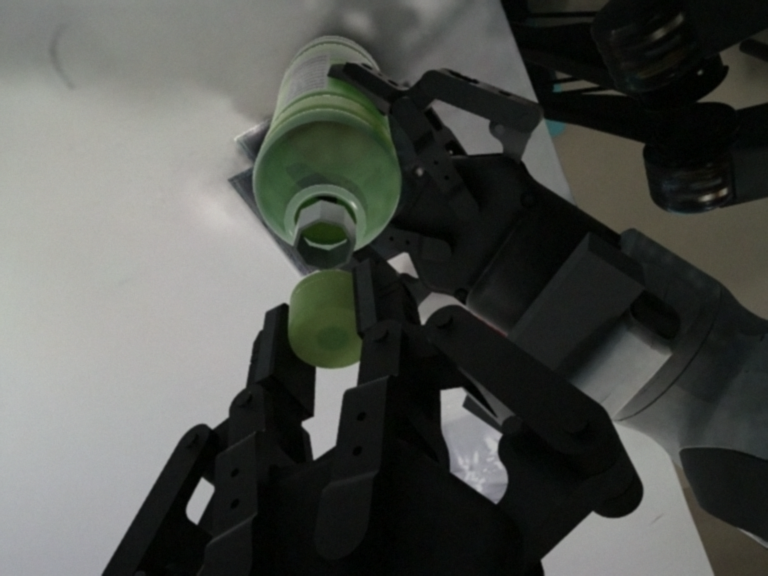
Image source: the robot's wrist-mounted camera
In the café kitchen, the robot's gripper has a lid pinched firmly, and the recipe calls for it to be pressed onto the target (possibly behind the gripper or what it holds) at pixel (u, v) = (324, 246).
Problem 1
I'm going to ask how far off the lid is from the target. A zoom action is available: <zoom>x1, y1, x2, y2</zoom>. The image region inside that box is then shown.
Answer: <zoom>240, 190, 440, 390</zoom>
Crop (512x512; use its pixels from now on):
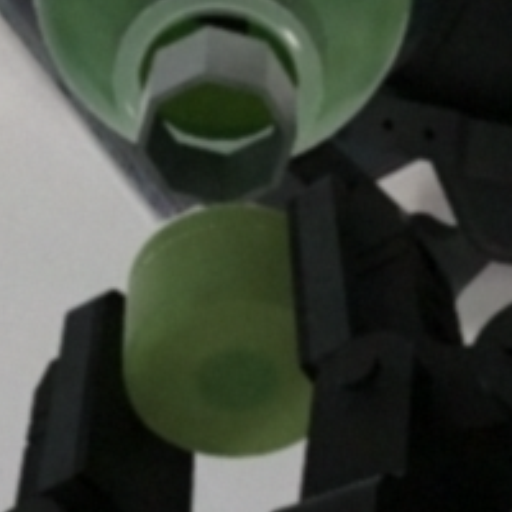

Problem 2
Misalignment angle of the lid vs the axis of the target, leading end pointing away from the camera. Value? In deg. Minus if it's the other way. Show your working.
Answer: Leading end at x=236, y=293
10 mm back along its center line: x=236, y=340
If it were straight, that would be at x=234, y=338
The difference has a component of 1.5 px further from the camera
At about 6.1 px/mm, that's 1.5 / 6.1 = 0.2 mm
Its back end leans asin(0.2 / 10) = 1° that way, so its leading end points nearer to the camera
Answer: -1

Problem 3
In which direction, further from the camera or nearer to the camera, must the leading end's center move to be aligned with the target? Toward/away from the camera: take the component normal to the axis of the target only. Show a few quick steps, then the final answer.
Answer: Leading end at x=236, y=293, target at x=215, y=144
Gap along the axis ≈ 27.2 mm
Pushed straight on, it lands at x=239, y=185
Its miss has a component of 40.2 px further from the camera
Scale that way ≈ 5.76 px/mm
Offset = 40.2 / 5.76 = 7.0 mm
Answer: nearer

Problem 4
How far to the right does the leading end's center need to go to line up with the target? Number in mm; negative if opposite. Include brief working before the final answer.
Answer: Leading end at x=236, y=293, target at x=215, y=144
Gap along the axis ≈ 27.2 mm
Pushed straight on, it lands at x=239, y=185
Its miss has a component of 25.4 px to the right
Scale that way ≈ 6.77 px/mm
Offset = 25.4 / 6.77 = 3.8 mm
Answer: -3.8

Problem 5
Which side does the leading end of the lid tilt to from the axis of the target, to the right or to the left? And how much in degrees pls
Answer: 2° left
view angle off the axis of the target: 31°
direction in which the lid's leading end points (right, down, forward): [-0.08, -0.59, 0.80]
